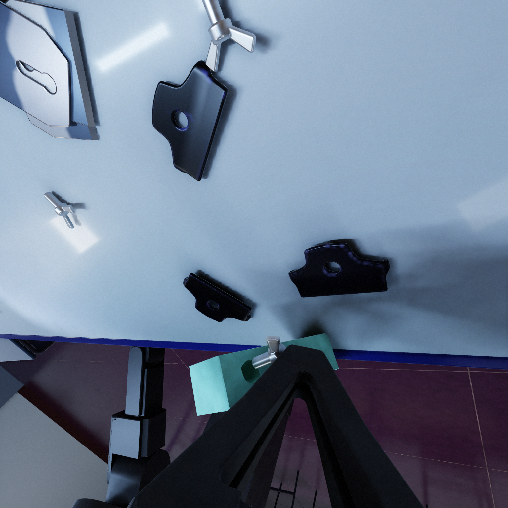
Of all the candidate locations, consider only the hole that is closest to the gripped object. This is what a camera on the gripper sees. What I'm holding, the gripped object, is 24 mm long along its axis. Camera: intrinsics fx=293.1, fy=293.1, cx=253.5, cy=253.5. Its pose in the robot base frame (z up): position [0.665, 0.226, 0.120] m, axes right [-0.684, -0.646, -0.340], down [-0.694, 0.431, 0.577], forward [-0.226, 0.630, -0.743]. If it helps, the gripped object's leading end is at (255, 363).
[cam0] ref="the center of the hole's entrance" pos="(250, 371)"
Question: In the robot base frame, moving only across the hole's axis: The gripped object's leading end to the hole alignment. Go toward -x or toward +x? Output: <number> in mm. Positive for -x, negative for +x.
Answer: 2.2

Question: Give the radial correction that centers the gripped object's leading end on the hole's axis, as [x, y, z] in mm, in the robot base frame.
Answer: [-2.2, 0.0, 1.5]

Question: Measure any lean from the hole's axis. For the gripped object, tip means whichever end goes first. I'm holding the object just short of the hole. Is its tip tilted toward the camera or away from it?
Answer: Toward the camera.

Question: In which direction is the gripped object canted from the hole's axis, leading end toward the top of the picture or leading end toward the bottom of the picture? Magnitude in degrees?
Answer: Down, 4°

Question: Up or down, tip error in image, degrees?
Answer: Down 4°

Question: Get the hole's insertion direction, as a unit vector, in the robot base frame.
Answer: [0.00, 1.00, 0.00]

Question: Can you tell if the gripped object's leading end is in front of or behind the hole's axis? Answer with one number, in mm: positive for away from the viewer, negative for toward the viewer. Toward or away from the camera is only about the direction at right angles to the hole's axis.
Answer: -0.5

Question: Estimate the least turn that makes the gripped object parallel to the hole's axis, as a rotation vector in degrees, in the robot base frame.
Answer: [-5, 0, -1]
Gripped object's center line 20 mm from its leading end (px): (288, 349)
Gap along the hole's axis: 4.7 mm
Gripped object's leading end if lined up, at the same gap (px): (257, 369)
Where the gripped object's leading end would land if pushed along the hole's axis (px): (248, 365)
